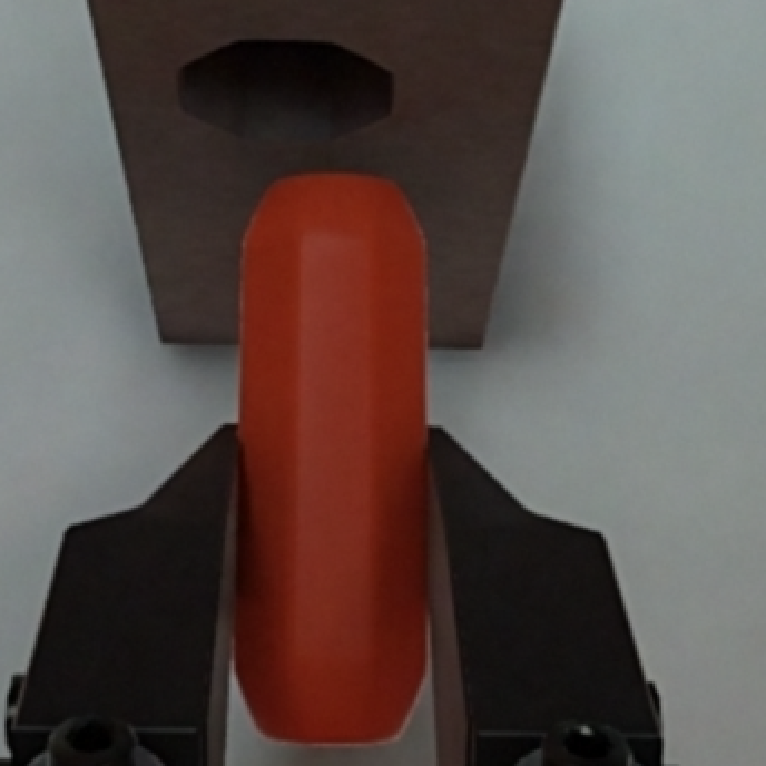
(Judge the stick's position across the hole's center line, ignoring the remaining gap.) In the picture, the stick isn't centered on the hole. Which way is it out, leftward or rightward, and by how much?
Rightward, 5 mm

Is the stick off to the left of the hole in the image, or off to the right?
It's off to the right.

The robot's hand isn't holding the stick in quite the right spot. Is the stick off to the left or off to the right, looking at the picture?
It's off to the right.

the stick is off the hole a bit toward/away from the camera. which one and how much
away, 6 mm

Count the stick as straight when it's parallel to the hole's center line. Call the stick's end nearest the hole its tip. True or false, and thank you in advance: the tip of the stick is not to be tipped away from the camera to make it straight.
False

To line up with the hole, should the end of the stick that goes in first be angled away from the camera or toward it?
away
